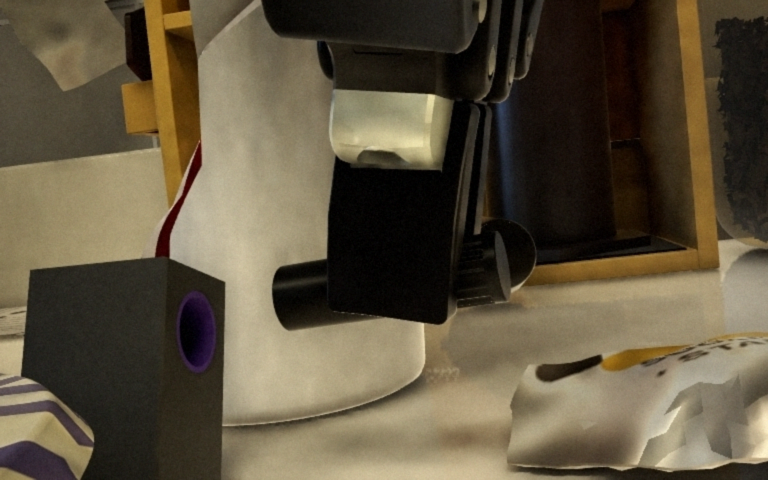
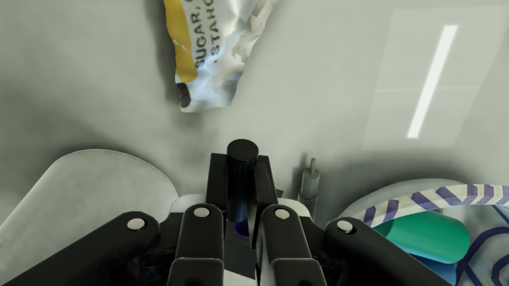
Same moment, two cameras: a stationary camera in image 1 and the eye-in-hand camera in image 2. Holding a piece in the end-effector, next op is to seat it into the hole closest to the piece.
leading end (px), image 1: (286, 298)
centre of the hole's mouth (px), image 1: (197, 331)
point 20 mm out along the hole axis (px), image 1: (296, 324)
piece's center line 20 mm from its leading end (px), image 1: (385, 283)
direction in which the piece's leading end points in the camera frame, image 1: [-0.94, 0.16, 0.30]
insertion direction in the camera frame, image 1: [-0.96, 0.10, 0.25]
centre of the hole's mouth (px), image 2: (247, 225)
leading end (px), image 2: (235, 211)
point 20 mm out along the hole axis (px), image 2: (248, 200)
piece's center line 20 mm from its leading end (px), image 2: (238, 184)
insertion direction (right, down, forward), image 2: [-0.05, 0.78, 0.63]
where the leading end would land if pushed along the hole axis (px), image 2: (235, 231)
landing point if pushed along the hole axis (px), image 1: (209, 305)
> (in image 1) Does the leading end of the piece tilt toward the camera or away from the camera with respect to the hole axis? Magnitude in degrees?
away, 4 deg
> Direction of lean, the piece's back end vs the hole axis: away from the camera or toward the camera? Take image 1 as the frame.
toward
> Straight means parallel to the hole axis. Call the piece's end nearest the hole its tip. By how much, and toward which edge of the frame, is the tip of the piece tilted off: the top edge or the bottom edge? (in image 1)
3° toward the bottom edge
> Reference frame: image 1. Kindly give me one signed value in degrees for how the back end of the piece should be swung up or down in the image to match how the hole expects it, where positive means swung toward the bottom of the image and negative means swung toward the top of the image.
+3°
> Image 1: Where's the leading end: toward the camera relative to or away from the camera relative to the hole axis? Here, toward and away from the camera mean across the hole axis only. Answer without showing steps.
away
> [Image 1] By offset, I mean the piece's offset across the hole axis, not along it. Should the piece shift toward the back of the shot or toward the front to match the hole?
Toward the front
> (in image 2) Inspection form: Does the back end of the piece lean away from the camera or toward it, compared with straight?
The back end leans 4° toward the camera.
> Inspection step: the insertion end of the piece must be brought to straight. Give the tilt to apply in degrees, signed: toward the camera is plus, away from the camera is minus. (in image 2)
4°
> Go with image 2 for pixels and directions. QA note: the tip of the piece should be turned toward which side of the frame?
Right
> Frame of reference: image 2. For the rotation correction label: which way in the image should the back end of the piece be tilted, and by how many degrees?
Left, 3°
